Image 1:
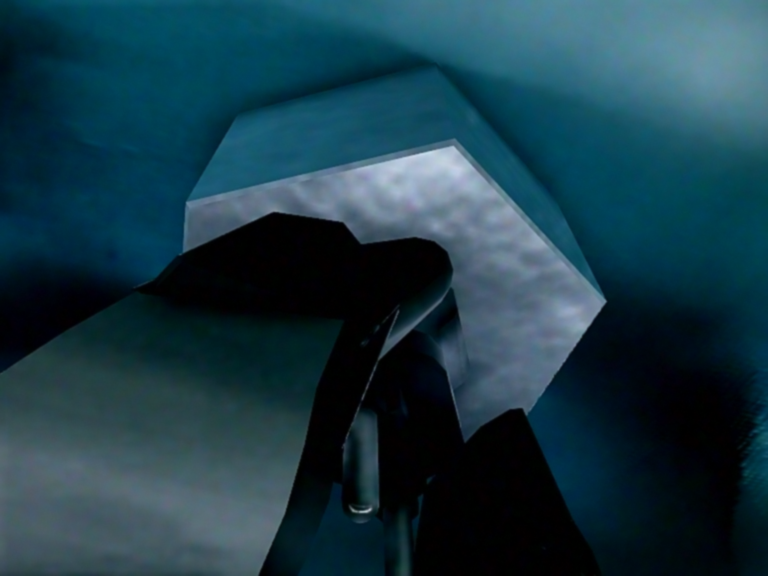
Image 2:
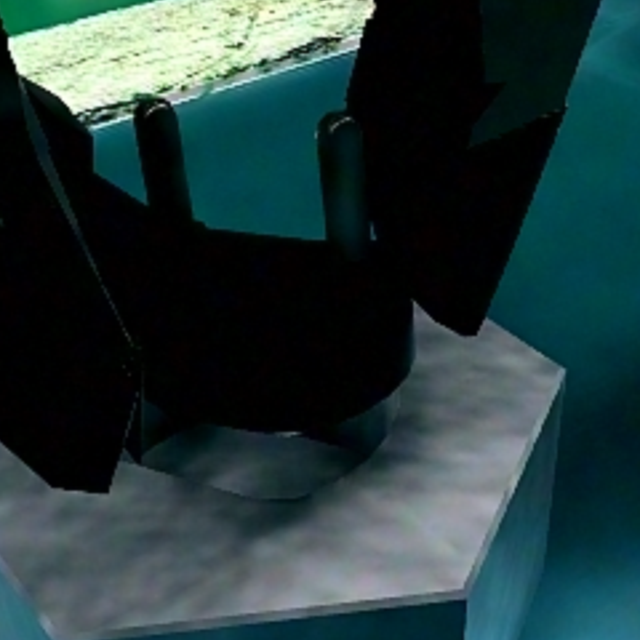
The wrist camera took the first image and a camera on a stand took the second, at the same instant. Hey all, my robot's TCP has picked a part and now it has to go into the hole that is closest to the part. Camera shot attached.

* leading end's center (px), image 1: (378, 395)
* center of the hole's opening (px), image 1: (377, 345)
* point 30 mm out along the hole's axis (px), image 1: (373, 526)
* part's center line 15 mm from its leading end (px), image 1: (380, 474)
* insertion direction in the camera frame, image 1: [0.00, -0.62, 0.79]
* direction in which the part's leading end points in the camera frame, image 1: [-0.03, -0.53, 0.85]
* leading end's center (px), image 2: (275, 364)
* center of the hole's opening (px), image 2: (242, 396)
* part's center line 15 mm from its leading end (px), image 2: (258, 232)
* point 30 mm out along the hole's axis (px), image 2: (223, 144)
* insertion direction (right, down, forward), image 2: [0.00, 0.82, 0.58]
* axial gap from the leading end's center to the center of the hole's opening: 6.3 mm
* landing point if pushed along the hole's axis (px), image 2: (278, 411)
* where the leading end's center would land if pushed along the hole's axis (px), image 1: (378, 366)
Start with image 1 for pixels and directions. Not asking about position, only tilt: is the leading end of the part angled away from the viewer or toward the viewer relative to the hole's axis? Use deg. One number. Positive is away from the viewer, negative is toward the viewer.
7
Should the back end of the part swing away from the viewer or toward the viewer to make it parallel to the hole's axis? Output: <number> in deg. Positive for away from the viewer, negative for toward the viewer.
7
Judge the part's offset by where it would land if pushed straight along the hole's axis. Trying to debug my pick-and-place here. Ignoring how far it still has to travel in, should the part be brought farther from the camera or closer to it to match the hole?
Closer
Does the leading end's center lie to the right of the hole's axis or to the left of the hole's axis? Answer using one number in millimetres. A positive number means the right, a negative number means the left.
0.3
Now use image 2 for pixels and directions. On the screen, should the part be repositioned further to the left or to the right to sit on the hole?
It should be repositioned further to the left.
